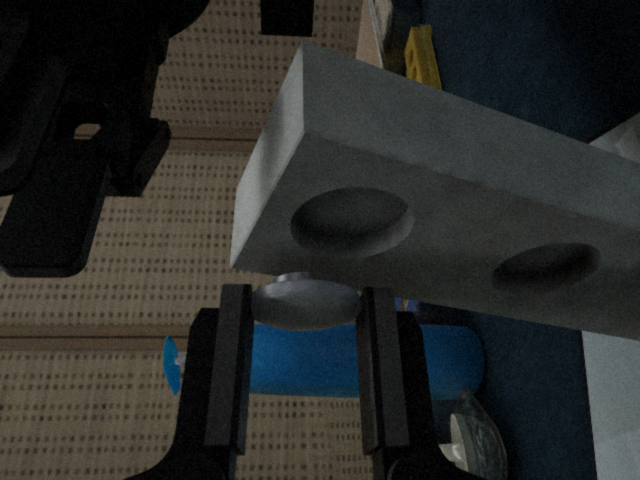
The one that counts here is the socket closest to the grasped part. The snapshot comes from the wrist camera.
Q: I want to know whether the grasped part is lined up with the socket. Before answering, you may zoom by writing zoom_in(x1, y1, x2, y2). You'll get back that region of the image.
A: zoom_in(170, 70, 490, 390)
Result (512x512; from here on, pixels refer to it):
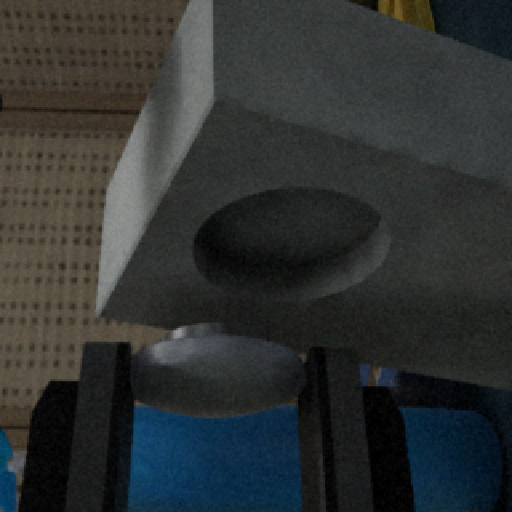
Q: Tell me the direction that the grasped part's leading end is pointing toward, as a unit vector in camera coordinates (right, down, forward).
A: [-0.02, -0.89, 0.46]
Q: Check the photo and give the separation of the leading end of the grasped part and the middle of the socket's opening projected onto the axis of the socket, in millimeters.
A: 6.7 mm
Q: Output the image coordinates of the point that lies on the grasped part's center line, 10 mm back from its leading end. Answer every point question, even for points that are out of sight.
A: (215, 402)
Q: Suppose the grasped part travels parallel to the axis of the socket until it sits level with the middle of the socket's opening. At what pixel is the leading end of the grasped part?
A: (215, 311)
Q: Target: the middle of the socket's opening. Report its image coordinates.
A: (290, 250)
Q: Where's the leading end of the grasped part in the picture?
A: (215, 345)
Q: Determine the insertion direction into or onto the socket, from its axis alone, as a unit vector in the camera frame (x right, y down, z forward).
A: [-0.03, -0.84, 0.55]
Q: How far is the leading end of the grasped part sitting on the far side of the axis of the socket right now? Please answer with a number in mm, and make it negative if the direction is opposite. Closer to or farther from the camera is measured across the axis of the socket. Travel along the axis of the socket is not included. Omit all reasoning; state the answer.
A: 17.5
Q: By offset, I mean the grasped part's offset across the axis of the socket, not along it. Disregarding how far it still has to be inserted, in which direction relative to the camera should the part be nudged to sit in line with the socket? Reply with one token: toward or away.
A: toward
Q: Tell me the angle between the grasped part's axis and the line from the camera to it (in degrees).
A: 68 degrees
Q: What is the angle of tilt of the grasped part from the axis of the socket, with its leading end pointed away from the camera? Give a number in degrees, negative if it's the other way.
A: -6
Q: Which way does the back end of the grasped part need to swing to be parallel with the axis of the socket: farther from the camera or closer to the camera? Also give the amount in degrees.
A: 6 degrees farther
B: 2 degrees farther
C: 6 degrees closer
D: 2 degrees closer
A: C
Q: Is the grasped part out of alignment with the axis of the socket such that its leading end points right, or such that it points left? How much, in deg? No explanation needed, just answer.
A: Right, 1 degree
